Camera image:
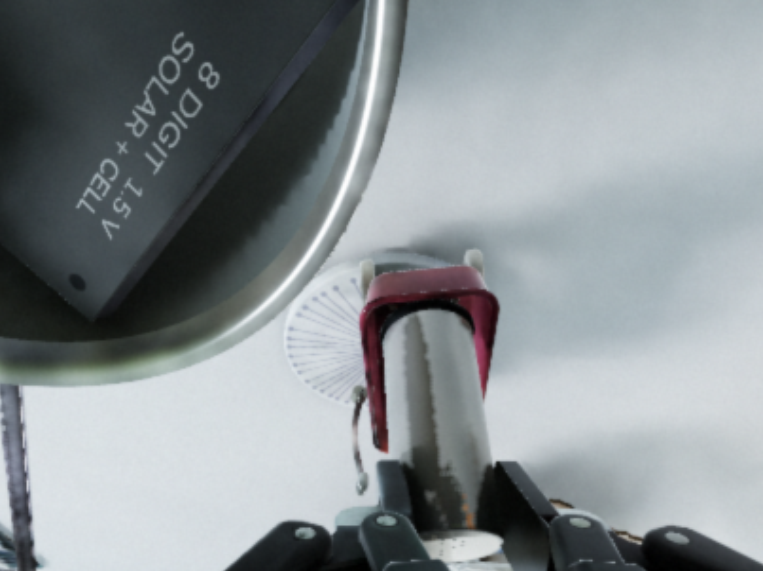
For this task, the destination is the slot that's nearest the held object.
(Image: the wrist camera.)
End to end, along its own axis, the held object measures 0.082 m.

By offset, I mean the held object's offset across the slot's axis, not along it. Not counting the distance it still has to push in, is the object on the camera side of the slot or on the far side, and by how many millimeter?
On the camera side, 35.0 mm.
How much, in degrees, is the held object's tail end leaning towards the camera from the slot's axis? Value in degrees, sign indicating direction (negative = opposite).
-4.5
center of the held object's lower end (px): [426, 331]
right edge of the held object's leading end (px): [474, 324]
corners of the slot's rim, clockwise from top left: [364, 305], [496, 294], [472, 447], [379, 452]
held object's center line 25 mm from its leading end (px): [432, 387]
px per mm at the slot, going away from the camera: 1.5
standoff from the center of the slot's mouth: 1.7 mm
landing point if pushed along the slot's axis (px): [426, 327]
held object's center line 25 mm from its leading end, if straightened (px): [432, 384]
